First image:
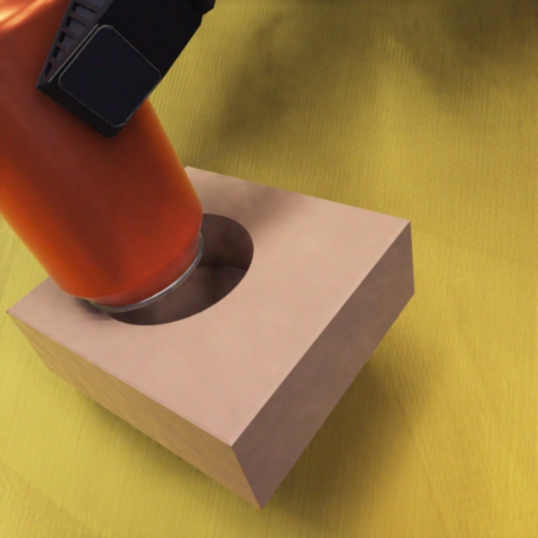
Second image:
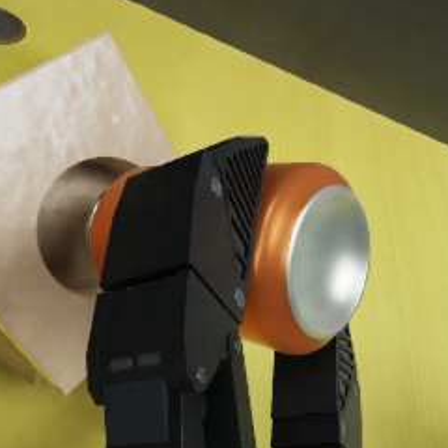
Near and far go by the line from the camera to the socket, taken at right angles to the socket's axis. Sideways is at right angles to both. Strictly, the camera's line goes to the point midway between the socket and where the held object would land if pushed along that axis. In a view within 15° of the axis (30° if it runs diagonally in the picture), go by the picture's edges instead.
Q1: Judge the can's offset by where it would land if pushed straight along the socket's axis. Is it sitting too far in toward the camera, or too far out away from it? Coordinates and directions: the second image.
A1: Too far out away from it
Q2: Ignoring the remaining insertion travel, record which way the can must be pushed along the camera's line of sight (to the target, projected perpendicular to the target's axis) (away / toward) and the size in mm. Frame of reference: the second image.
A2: Toward, 11.5 mm
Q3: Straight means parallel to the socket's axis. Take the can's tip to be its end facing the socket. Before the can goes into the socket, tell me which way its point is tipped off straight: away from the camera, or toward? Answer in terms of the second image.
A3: Toward
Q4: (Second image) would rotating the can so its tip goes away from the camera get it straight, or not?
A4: yes
